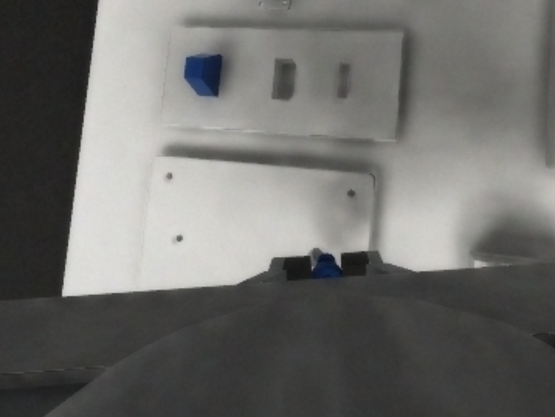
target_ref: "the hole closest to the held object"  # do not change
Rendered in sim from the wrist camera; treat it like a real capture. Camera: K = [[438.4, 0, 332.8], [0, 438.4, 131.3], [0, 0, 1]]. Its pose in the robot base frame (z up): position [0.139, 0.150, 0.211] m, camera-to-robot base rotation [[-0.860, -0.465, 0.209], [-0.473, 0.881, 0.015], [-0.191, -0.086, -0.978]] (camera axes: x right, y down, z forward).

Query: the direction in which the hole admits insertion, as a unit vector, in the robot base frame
[0.00, 0.00, -1.00]

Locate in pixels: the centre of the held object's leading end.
[326, 262]

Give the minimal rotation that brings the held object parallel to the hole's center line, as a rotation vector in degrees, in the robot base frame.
[-2, 13, 0]

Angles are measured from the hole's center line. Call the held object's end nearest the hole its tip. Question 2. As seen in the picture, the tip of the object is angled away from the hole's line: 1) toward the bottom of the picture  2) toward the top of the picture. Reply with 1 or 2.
2

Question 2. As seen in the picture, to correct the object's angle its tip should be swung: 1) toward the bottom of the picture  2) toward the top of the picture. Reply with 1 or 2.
1

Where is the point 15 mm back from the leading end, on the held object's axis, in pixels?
[326, 273]

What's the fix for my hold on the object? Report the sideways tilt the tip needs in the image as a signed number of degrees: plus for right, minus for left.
12.6°

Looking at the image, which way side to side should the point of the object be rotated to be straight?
Right

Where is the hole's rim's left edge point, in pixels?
[307, 257]

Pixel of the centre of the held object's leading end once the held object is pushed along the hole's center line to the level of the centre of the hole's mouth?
[330, 257]

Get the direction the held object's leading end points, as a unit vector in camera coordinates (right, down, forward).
[-0.03, 0.01, 1.00]

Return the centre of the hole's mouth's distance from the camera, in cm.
20.5 cm

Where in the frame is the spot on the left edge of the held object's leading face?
[316, 262]

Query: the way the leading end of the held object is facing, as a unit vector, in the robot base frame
[0.23, 0.04, -0.97]

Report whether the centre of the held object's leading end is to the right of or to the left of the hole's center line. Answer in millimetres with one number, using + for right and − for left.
6.7

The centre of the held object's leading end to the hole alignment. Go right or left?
left

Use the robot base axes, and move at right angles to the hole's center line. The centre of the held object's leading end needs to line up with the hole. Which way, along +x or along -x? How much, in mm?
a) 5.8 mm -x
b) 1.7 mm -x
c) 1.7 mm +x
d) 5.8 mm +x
d
